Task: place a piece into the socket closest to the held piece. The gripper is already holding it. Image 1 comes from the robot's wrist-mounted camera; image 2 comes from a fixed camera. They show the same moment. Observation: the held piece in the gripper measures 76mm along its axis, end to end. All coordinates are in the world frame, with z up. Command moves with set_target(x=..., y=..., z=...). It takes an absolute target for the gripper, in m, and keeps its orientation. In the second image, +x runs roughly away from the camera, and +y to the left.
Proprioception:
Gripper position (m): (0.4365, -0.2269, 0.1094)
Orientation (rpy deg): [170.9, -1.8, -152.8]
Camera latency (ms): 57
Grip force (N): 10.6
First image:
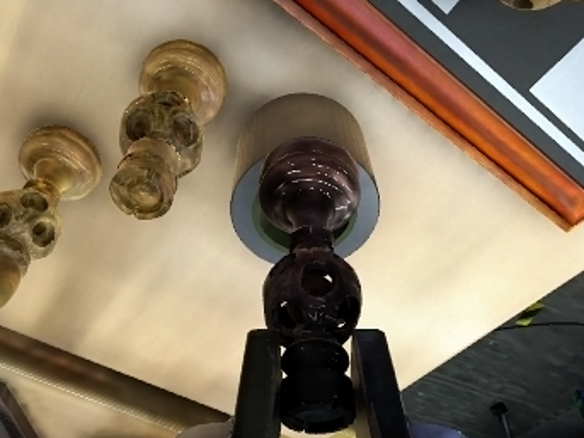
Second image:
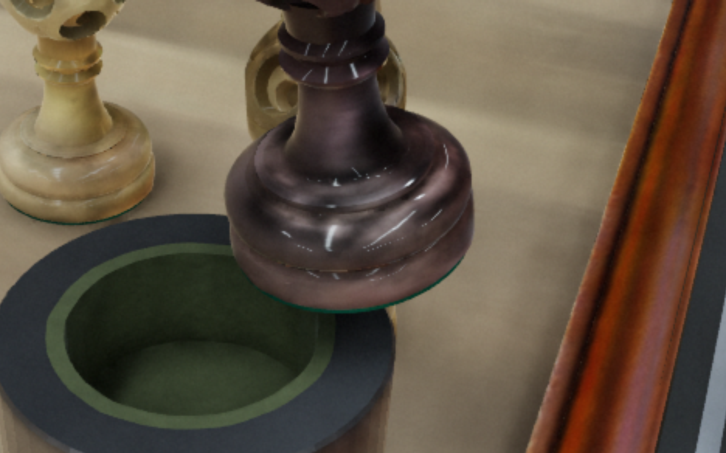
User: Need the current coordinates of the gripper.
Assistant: (0.4365, -0.2269, 0.1094)
